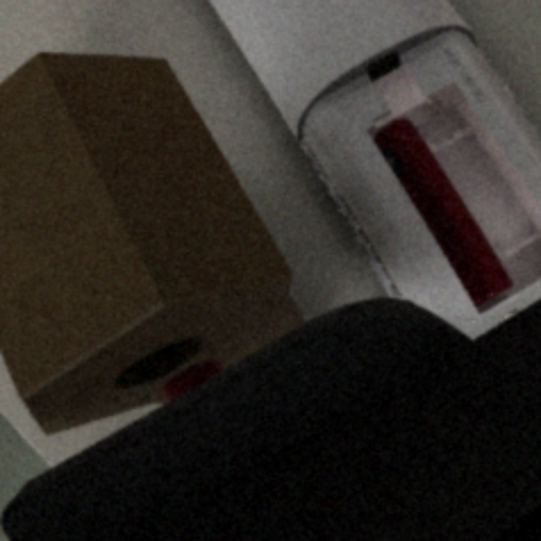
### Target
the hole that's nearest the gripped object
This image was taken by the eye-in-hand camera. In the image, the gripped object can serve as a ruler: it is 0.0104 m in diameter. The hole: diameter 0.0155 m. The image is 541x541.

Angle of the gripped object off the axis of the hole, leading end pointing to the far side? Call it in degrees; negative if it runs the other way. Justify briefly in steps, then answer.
If it were straight, the gripped object would be seen about 77° from end-on
It's seen about 73° from end-on
Its rear end leans 77 - 73 = 4° to the near side, so its leading end points to the far side
So: 4
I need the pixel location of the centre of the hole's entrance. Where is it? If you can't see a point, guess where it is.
[160, 363]
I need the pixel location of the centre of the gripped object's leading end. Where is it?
[190, 374]
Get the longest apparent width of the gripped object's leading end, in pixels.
67 px
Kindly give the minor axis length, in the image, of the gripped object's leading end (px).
20 px
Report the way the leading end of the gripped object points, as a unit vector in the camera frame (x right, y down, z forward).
[-0.46, -0.82, 0.34]
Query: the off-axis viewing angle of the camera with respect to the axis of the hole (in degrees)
75°
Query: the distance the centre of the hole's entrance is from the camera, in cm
11.5 cm
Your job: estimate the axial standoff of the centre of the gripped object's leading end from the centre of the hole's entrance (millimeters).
3.3 mm
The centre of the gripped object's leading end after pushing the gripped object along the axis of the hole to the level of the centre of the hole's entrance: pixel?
[181, 356]
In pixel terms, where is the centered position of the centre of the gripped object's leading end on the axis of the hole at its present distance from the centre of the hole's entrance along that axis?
[170, 382]
